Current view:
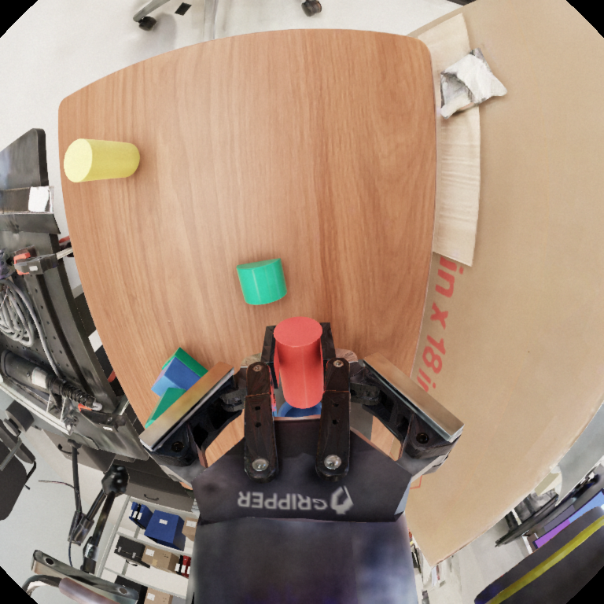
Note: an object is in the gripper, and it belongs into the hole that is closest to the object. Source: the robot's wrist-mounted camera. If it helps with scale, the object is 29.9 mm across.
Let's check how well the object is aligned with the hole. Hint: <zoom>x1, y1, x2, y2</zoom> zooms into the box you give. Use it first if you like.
<zoom>220, 280, 410, 470</zoom>
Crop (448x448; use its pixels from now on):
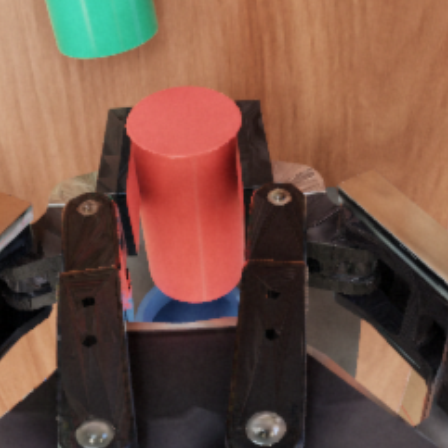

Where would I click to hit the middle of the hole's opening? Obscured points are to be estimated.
[192, 319]

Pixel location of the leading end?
[197, 266]

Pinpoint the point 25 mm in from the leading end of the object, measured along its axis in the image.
[192, 213]

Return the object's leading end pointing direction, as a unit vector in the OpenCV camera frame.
[0.06, 0.84, 0.54]

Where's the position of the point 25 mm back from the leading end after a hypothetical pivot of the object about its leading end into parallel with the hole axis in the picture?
[185, 221]

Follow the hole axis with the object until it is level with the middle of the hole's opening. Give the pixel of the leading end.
[198, 270]

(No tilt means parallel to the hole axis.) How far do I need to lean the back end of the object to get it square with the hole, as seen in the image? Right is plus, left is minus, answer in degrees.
-6.2°

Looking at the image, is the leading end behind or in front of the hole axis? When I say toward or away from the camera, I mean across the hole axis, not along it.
behind

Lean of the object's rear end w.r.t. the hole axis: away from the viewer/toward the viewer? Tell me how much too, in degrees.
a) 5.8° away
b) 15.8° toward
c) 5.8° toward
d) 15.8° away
a

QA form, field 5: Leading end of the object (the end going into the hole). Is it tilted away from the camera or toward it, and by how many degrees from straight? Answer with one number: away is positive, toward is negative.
-5.8°
